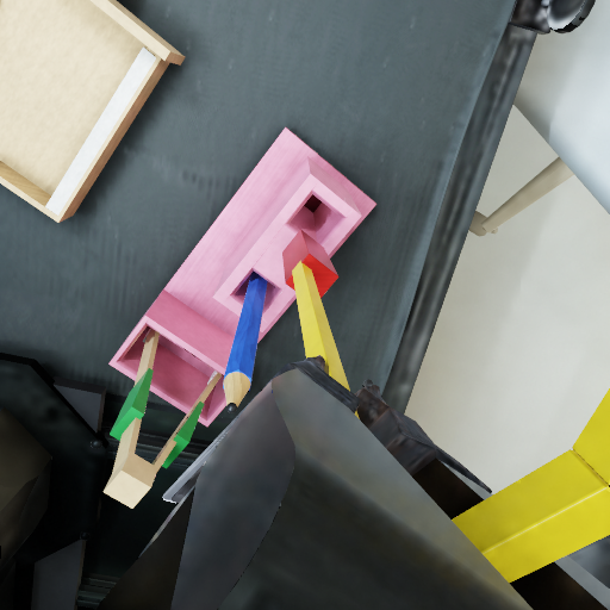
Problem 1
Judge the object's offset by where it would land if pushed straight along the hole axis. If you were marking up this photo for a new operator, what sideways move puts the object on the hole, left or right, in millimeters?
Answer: Right, 6.4 mm
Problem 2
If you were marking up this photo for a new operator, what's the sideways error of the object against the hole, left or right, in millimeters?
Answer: Left, 6.4 mm
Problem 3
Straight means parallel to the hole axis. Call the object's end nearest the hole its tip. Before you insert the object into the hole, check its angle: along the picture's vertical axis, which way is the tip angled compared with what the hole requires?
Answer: Down
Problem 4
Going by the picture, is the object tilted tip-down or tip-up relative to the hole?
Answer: tip-down
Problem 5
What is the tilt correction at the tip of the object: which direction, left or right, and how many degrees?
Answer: Right, 2.8°
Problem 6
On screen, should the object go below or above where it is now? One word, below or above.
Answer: above
